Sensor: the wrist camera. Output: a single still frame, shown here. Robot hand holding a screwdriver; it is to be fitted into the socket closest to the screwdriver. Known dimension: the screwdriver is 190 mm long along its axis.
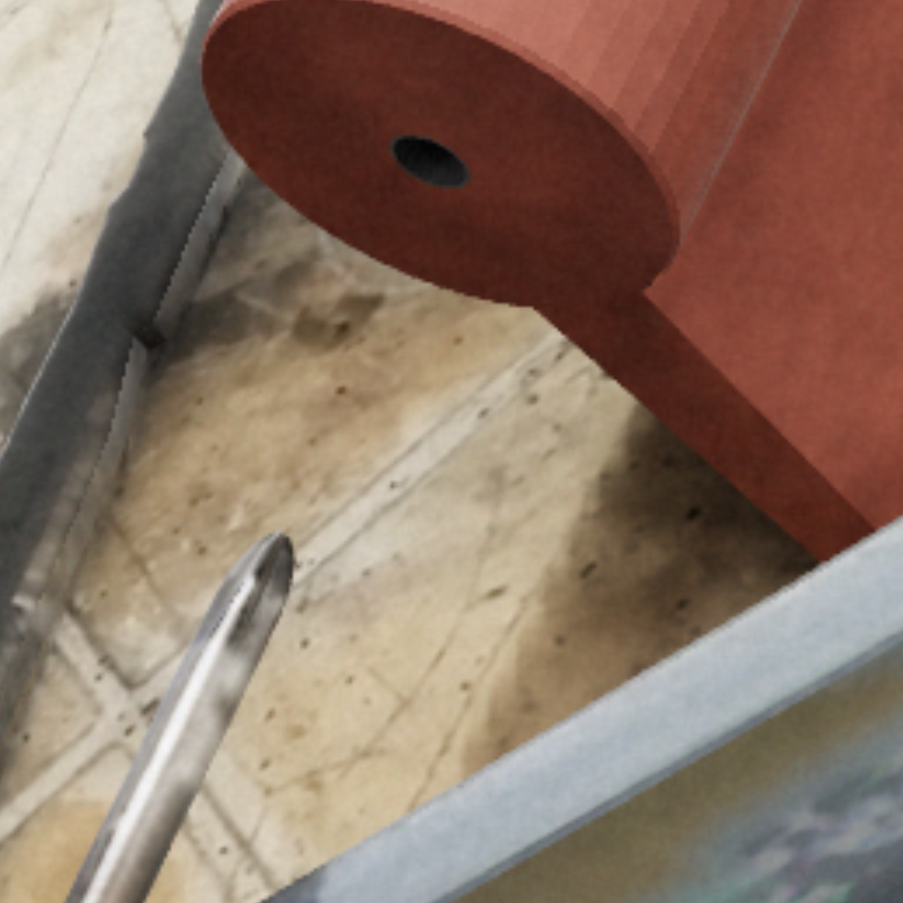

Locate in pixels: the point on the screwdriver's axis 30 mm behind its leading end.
[115, 878]

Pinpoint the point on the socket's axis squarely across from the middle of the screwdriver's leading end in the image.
[245, 515]

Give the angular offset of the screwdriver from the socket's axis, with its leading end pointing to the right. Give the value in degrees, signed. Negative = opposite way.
-1

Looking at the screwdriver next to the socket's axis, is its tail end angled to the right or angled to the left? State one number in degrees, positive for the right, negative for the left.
1

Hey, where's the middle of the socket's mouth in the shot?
[429, 161]

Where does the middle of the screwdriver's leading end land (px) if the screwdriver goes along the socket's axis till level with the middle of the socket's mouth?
[467, 178]

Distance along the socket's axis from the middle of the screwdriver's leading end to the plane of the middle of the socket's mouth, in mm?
33.0 mm

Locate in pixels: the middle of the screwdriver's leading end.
[283, 533]

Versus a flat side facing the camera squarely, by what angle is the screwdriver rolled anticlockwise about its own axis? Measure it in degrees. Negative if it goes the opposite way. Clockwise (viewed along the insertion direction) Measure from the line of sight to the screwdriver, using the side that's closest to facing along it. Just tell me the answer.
-32

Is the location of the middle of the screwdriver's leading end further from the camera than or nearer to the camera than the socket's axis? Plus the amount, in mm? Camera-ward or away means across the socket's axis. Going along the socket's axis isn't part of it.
nearer, 0.2 mm

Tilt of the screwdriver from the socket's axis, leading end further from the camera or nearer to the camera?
further

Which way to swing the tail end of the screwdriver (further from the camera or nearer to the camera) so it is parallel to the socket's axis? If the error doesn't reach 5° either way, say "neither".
neither

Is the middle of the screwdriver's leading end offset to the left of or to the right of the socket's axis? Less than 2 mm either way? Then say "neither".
right

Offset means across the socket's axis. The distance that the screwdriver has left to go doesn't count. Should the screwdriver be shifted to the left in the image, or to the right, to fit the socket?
It should be shifted to the left.

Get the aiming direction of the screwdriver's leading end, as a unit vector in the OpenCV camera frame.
[0.45, -0.85, 0.27]

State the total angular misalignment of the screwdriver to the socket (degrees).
3°
